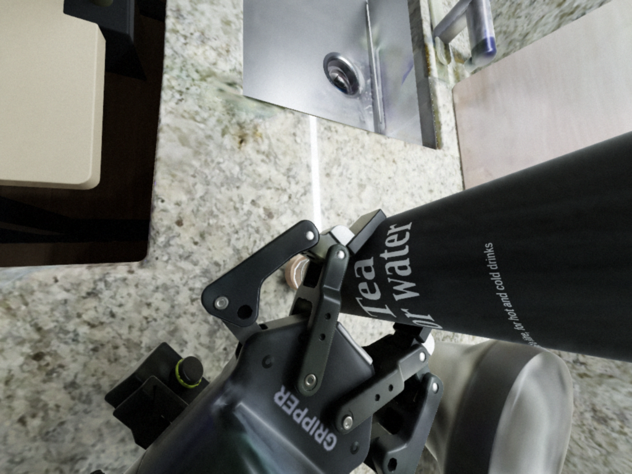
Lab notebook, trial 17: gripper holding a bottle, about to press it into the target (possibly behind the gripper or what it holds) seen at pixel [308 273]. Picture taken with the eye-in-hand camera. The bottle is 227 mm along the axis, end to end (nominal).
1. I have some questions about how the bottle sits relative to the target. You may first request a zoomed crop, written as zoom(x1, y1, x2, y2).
zoom(260, 180, 430, 350)
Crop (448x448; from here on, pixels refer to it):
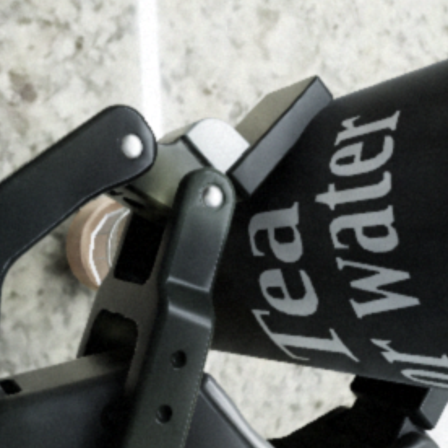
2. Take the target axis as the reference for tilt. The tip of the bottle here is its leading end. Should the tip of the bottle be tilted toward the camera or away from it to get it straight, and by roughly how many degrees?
Away from the camera, 5°
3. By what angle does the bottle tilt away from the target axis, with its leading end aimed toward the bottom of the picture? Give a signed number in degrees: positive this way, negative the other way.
6
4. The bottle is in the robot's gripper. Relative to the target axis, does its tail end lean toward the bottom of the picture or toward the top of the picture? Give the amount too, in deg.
up, 6°
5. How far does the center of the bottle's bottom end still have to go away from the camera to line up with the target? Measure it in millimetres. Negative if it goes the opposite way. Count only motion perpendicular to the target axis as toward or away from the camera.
2
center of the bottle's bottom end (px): (131, 253)
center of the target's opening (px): (129, 246)
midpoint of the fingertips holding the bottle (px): (391, 185)
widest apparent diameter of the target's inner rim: 94 px
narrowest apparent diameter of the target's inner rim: 83 px
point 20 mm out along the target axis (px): (147, 248)
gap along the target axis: 9 mm
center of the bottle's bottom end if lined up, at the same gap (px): (137, 247)
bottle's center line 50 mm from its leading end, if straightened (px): (187, 260)
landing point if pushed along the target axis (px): (123, 252)
